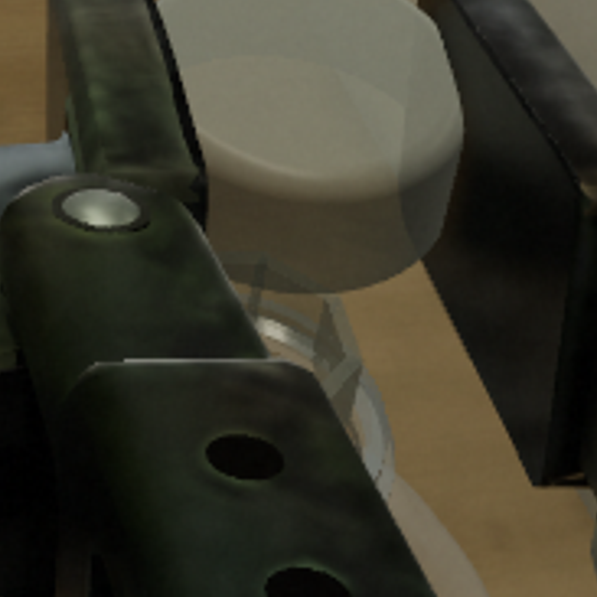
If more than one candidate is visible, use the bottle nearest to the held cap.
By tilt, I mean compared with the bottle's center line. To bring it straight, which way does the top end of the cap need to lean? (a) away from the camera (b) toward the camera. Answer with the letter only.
a

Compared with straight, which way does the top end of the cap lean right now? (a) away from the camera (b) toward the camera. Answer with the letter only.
b

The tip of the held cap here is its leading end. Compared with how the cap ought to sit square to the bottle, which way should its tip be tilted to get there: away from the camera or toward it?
Toward it

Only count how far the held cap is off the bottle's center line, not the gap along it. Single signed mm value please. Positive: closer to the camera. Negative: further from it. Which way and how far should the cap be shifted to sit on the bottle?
-6

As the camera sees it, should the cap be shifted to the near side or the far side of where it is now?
the far side
